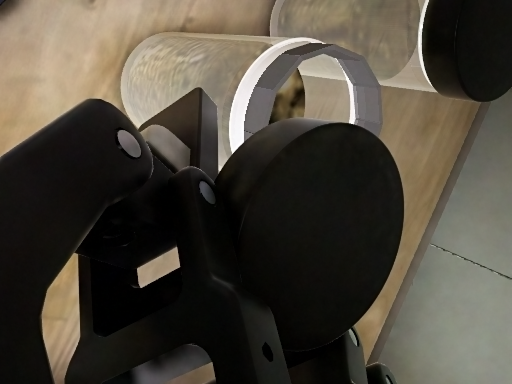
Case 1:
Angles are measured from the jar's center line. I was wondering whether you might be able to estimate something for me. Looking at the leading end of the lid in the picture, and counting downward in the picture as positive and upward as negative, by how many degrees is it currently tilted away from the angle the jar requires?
+5°
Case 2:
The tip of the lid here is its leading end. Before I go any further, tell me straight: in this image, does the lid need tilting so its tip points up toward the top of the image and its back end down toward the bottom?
Yes
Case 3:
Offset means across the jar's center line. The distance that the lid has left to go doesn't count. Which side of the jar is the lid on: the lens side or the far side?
the lens side
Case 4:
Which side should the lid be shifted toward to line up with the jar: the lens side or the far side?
the far side
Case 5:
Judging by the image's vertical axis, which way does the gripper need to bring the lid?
Up
